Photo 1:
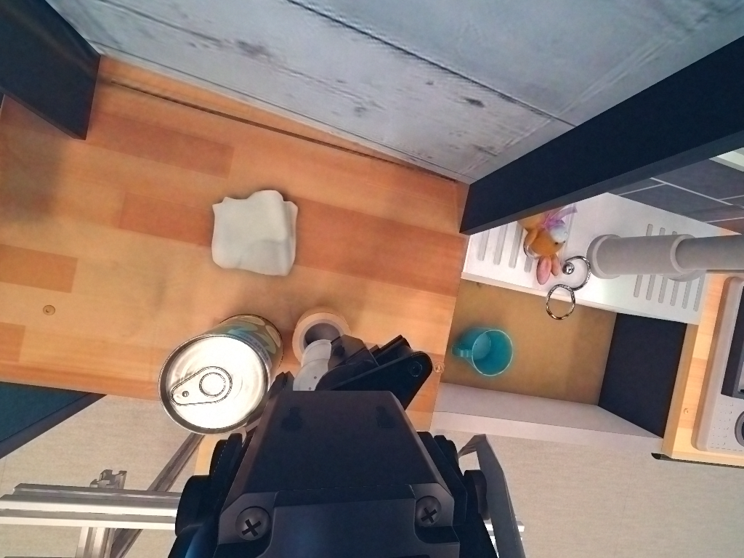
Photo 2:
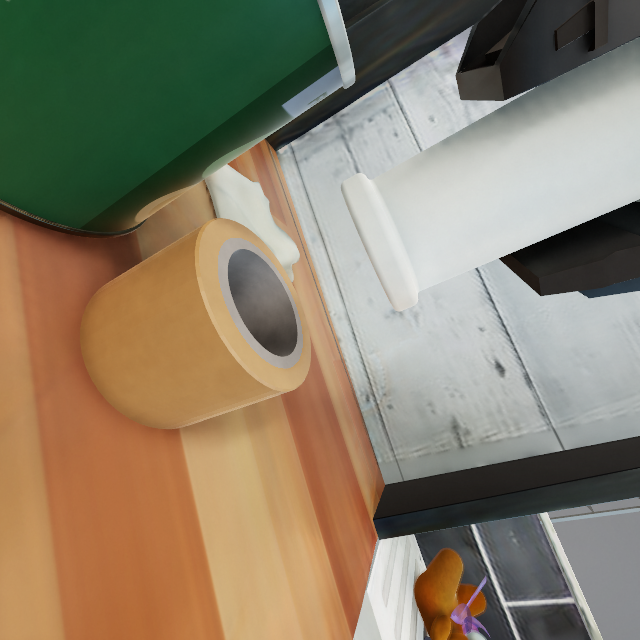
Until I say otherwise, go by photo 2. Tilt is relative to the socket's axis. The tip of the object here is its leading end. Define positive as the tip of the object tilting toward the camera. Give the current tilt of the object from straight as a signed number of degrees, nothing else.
2
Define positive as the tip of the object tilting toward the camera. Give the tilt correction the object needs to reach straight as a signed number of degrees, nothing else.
-2
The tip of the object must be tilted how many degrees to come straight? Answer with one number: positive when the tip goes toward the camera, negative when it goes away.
-2°
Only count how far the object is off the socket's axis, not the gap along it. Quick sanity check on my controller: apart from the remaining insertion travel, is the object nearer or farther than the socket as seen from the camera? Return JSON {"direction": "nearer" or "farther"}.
{"direction": "nearer"}
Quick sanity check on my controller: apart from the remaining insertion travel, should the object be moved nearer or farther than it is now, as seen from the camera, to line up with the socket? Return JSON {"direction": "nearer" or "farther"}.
{"direction": "farther"}
